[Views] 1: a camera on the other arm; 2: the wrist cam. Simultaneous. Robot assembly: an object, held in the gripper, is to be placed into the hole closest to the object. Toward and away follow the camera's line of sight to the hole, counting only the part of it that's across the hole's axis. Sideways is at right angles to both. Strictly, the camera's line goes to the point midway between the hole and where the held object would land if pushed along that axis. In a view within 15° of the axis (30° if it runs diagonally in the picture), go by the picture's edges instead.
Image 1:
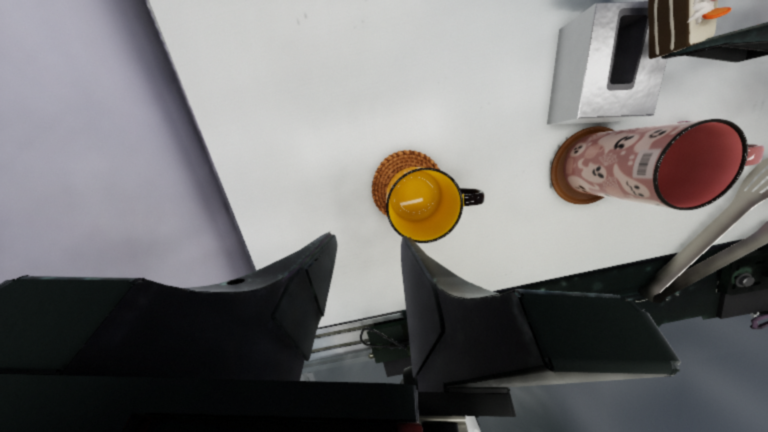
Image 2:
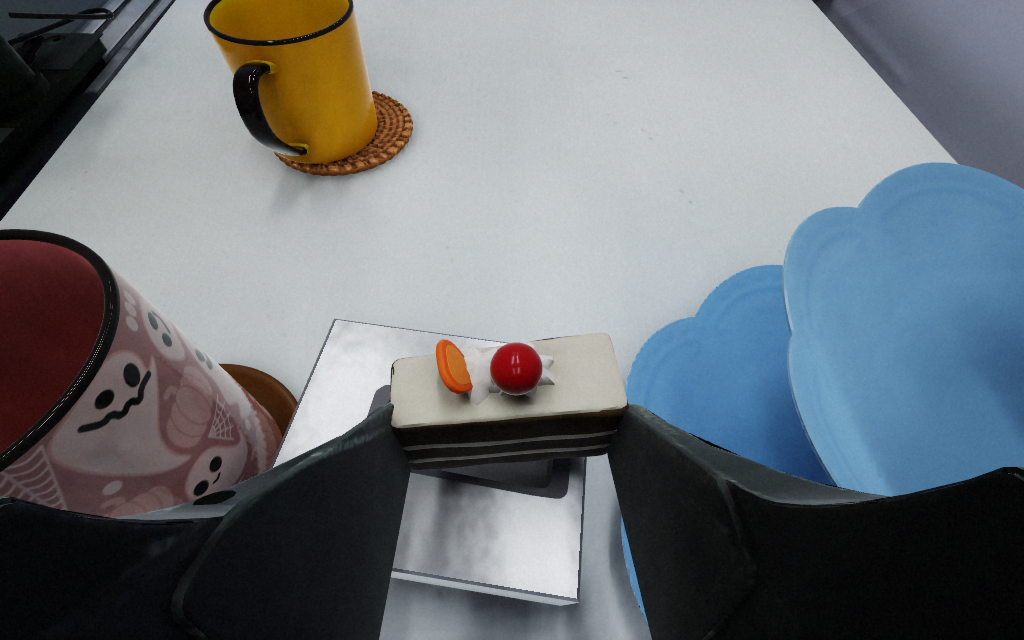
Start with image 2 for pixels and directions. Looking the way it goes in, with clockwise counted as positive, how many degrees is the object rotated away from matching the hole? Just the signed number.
-14

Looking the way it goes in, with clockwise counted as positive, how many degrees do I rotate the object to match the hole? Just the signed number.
+14

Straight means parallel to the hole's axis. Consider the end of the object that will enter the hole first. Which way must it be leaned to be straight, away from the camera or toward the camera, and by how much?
Away from the camera, 3°

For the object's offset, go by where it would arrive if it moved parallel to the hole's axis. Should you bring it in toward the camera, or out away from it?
Out away from it

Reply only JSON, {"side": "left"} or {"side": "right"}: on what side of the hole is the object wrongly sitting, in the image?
{"side": "right"}

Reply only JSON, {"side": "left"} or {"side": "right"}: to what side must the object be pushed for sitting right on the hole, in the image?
{"side": "left"}

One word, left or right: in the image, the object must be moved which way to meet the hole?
left
